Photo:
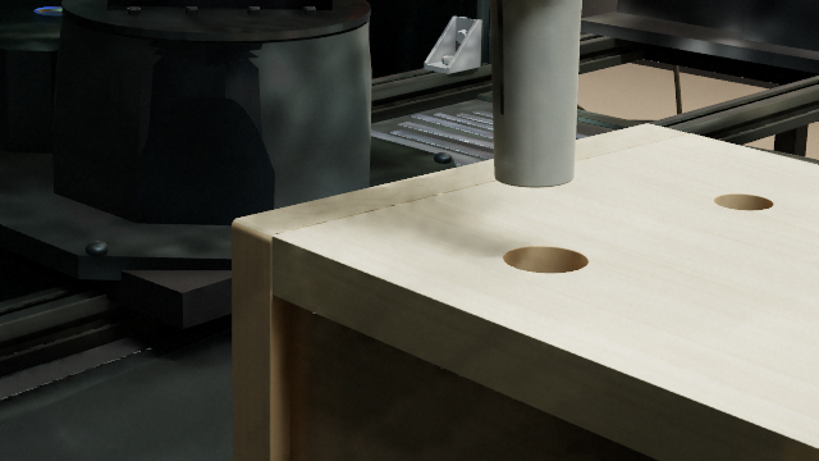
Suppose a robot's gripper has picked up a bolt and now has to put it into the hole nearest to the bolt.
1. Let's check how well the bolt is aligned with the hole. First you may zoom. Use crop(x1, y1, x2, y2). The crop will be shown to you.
crop(320, 0, 750, 430)
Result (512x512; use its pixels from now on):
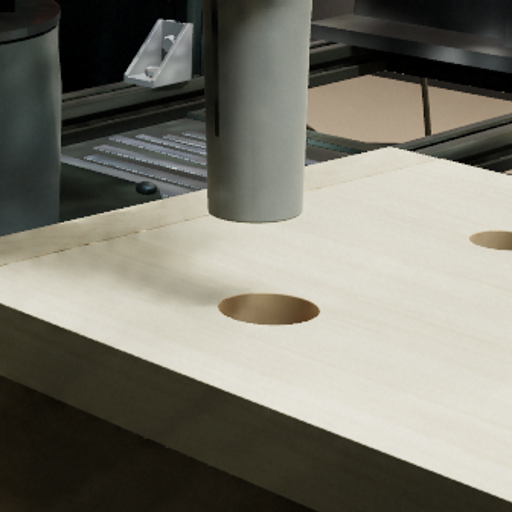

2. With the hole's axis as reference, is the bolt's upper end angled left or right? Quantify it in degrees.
Left, 2°

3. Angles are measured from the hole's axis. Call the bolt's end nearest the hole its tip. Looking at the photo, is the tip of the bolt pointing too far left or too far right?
It's pointing too far right.

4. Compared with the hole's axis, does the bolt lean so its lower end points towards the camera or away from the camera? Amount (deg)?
Towards, 1°

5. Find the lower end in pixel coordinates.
x=255, y=212

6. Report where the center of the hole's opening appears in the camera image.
x=268, y=308

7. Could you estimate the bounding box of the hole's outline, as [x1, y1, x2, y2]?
[218, 292, 319, 325]

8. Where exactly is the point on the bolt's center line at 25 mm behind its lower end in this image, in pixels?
x=256, y=48

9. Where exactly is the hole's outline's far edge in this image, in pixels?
x=269, y=292

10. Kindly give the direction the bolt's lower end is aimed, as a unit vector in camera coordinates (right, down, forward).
[0.01, 0.96, 0.28]

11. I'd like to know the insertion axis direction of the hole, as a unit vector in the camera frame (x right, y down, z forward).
[-0.02, 0.95, 0.30]

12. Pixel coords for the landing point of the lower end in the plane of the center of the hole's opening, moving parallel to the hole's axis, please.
x=251, y=308

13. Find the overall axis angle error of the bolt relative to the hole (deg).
2°
